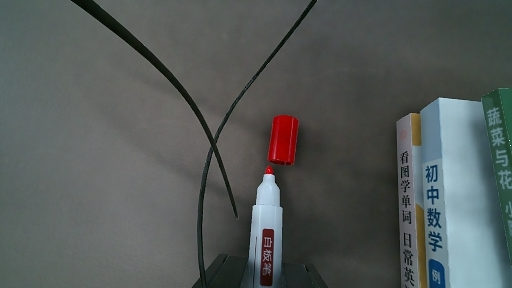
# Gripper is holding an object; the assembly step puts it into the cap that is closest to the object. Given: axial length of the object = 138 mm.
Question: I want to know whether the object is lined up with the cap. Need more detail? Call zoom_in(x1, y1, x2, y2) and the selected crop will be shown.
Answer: zoom_in(210, 120, 310, 220)
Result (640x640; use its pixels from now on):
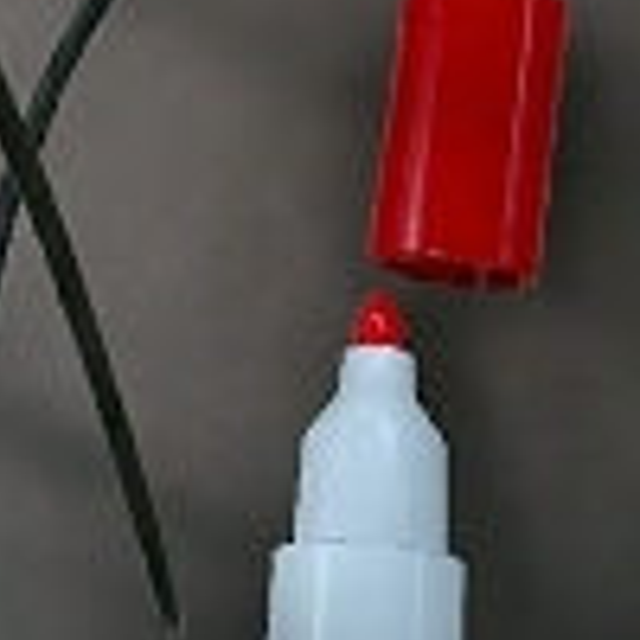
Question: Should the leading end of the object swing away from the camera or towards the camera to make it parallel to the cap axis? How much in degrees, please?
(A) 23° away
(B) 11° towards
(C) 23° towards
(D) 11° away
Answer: B
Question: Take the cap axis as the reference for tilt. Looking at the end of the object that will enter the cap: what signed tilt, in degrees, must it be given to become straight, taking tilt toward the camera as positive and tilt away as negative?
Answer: 11°
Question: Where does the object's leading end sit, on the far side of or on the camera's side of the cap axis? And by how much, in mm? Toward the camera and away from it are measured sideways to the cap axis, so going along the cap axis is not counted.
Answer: Unclear from this view: somewhere between 10 mm to the camera's side and 6 mm to the far side. I'd look again from closer, or from another side.
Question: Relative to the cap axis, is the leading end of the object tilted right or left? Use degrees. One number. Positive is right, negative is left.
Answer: -5
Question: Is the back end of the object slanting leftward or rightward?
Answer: It slants rightward.
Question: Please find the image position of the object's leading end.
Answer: (381, 295)
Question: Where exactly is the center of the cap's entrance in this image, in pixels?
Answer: (451, 273)
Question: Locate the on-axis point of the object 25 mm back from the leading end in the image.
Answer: (368, 567)
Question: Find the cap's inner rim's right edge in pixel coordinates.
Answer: (522, 283)
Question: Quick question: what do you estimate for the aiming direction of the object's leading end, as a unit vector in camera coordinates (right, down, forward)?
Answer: [0.07, -0.91, 0.42]
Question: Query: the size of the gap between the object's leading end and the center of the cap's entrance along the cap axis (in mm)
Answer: 4 mm
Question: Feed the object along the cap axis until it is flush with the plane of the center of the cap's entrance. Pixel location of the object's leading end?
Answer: (386, 258)
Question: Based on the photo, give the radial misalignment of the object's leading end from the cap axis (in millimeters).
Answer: 7 mm
